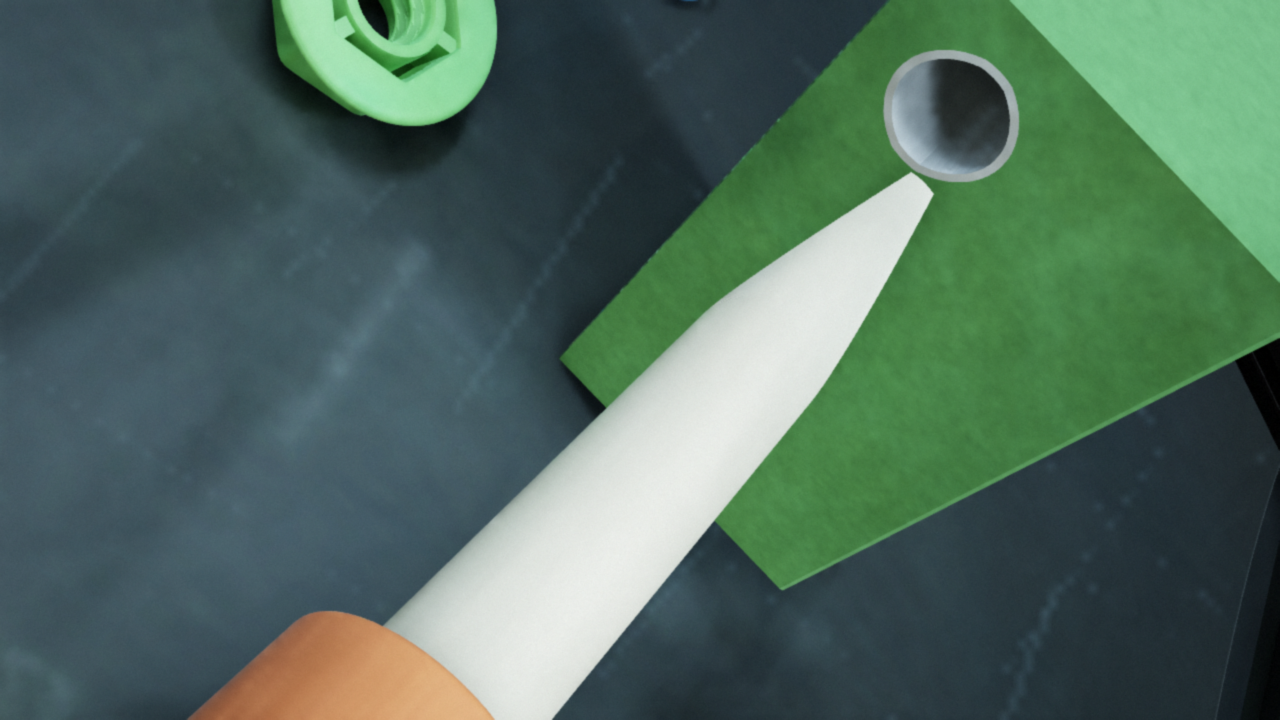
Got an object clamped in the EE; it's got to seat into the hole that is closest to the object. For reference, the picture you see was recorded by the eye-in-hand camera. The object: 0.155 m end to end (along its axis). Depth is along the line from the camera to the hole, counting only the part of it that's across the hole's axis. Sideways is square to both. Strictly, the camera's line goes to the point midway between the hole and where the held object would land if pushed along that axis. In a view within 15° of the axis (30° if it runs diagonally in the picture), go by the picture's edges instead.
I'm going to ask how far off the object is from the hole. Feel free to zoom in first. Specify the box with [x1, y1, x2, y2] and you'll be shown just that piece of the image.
[590, 0, 1240, 650]
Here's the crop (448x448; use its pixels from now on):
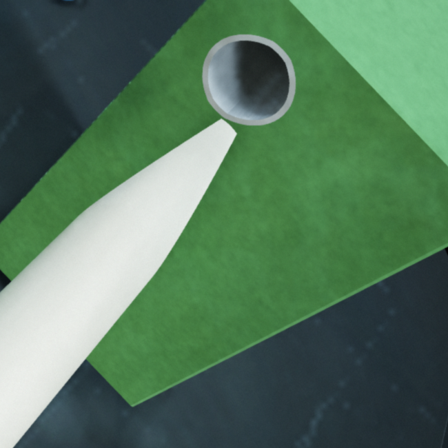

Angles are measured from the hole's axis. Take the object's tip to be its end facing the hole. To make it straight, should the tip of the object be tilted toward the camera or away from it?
The tip should be tilted 6° toward the camera.

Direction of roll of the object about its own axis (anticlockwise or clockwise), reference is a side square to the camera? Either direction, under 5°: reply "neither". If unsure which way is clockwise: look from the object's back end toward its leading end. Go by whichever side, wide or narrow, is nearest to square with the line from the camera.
neither

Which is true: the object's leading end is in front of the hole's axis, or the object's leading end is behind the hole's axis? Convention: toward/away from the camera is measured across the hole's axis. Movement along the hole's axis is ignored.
Behind

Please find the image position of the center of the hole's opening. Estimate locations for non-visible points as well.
(247, 81)

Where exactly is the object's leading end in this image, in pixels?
(203, 150)

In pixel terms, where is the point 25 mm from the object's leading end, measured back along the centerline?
(129, 230)

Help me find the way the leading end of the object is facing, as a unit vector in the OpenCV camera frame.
[0.53, -0.50, 0.68]

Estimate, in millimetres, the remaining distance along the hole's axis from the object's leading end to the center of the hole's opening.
13.3 mm

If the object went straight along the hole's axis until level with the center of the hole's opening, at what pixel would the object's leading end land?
(240, 111)

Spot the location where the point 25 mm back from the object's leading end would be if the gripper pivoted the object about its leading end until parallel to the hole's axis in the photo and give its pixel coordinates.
(119, 239)
